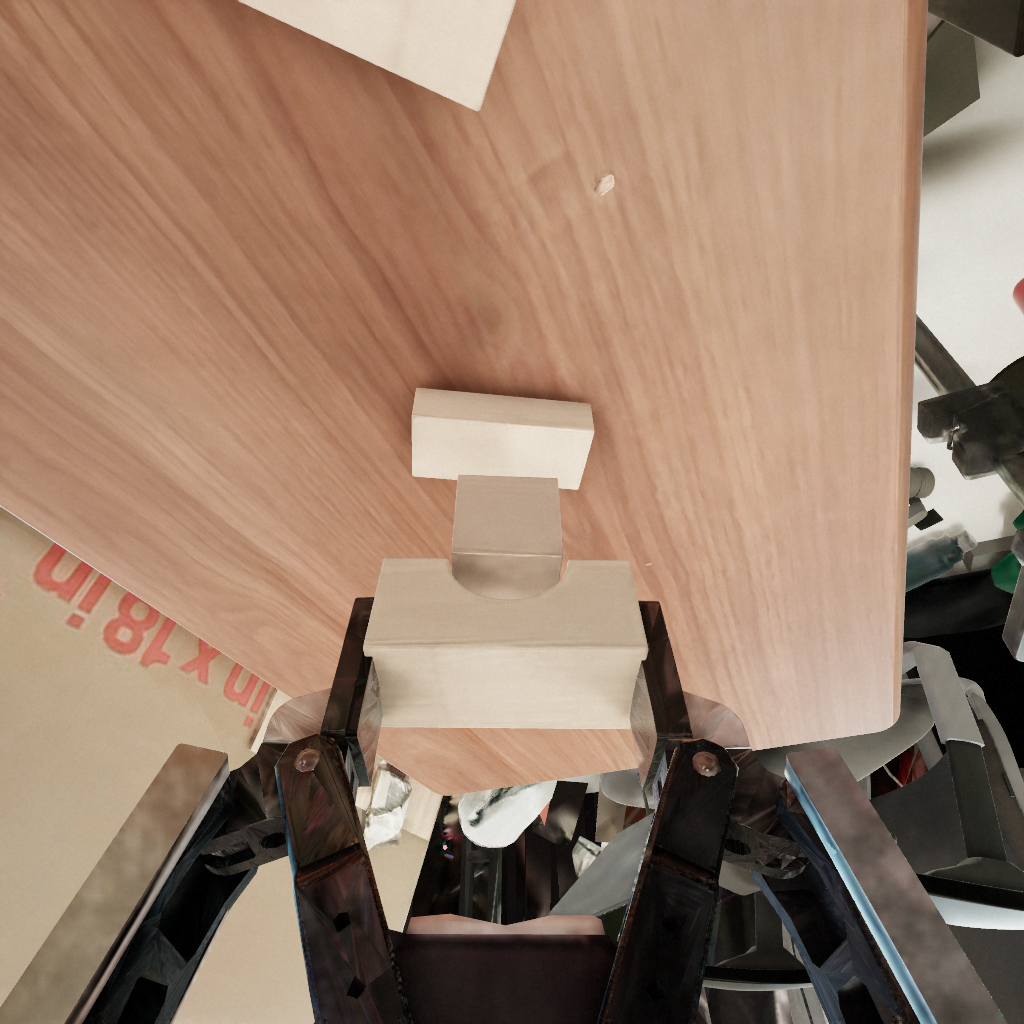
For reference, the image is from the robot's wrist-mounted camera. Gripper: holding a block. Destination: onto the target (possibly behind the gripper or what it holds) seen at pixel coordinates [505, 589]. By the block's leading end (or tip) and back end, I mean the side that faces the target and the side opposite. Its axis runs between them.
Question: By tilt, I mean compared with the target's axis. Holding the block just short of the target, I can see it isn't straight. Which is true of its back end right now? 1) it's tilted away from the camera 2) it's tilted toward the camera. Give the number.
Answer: 2
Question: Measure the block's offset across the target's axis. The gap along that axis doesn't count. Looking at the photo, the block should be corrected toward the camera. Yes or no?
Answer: No
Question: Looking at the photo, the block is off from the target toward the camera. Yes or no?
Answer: Yes
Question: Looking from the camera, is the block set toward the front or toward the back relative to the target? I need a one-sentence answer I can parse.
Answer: It is set toward the front.
